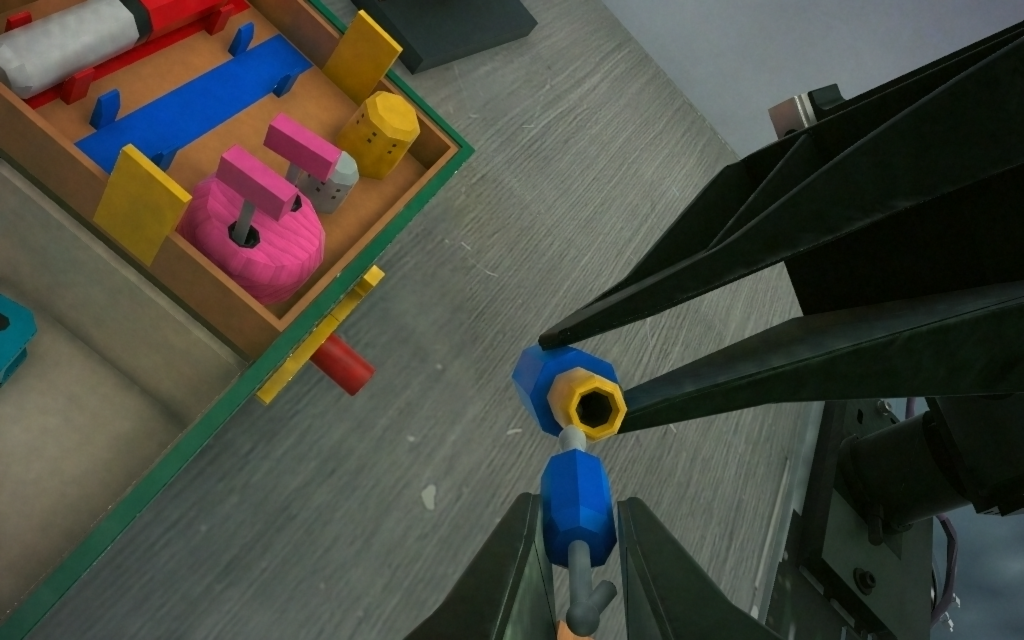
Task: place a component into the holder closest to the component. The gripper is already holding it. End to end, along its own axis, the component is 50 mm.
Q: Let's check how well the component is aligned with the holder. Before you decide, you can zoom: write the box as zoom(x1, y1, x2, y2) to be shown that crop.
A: zoom(470, 360, 660, 550)
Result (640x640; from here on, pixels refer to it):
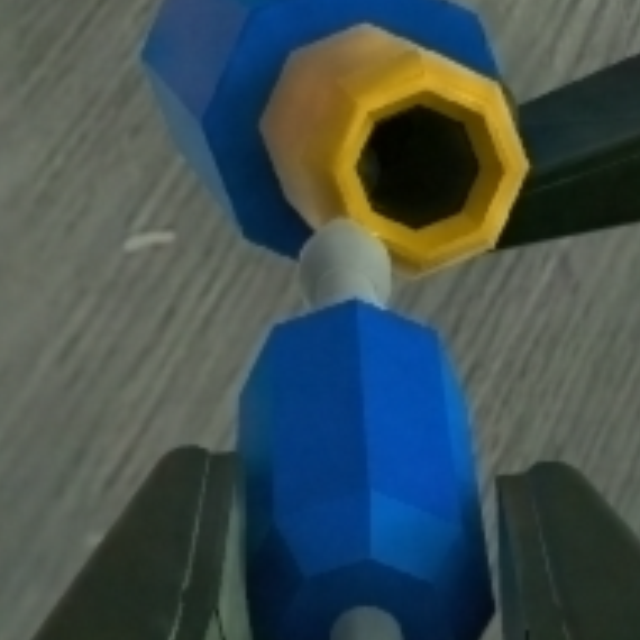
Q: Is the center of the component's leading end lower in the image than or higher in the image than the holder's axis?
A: Lower
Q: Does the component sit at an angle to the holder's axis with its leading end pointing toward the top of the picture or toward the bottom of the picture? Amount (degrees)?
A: Up, 14°
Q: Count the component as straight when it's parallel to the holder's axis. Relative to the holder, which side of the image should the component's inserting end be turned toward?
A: Left
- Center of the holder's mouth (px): [423, 169]
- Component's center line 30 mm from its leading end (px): [361, 561]
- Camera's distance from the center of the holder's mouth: 13.1 cm
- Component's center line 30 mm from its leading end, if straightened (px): [456, 385]
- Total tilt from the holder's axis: 15°
